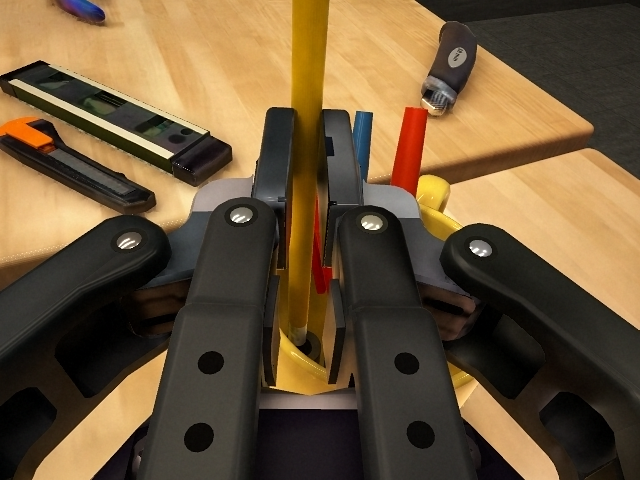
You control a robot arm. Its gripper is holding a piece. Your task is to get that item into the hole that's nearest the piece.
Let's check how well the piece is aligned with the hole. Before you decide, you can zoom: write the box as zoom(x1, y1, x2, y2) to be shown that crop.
zoom(240, 270, 340, 370)
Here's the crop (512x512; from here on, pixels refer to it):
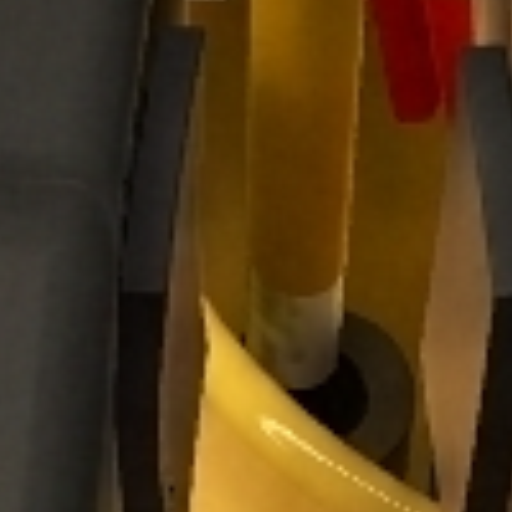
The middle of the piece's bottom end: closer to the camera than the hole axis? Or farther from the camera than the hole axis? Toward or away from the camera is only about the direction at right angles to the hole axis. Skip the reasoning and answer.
farther
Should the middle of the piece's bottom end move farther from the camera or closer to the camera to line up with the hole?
closer
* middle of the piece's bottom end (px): (291, 350)
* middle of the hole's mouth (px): (316, 390)
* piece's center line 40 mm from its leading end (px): (304, 50)
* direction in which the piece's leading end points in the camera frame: [-0.06, 0.68, 0.73]
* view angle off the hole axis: 30.4°
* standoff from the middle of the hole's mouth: 0.0009 m
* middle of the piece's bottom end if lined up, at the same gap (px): (316, 384)
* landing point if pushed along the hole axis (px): (291, 356)
